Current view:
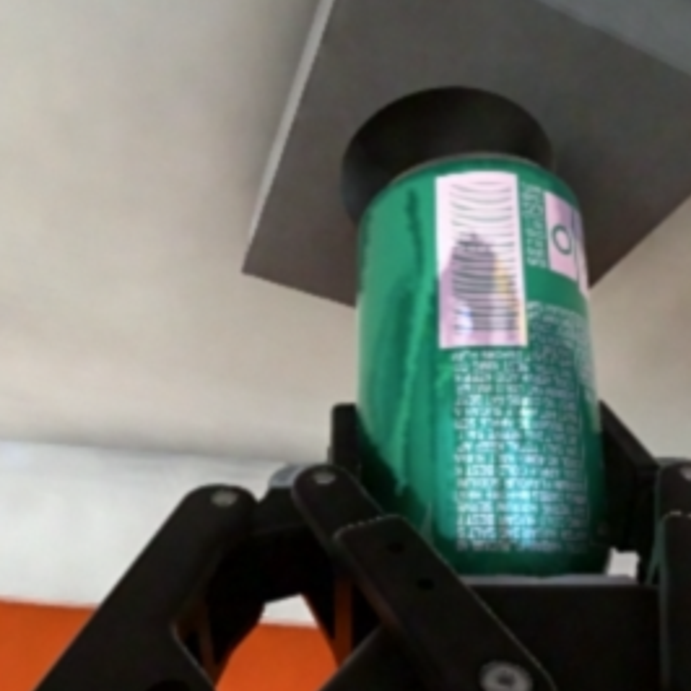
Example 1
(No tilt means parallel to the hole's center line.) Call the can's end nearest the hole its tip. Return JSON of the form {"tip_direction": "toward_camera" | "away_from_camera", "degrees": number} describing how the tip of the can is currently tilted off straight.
{"tip_direction": "toward_camera", "degrees": 16}
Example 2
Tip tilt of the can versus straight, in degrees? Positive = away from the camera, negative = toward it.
-16°
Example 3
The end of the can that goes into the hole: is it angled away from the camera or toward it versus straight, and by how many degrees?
Toward the camera, 16°
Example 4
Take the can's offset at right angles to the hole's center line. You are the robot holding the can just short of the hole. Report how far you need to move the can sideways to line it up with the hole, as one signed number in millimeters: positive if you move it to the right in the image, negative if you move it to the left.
-5.5 mm
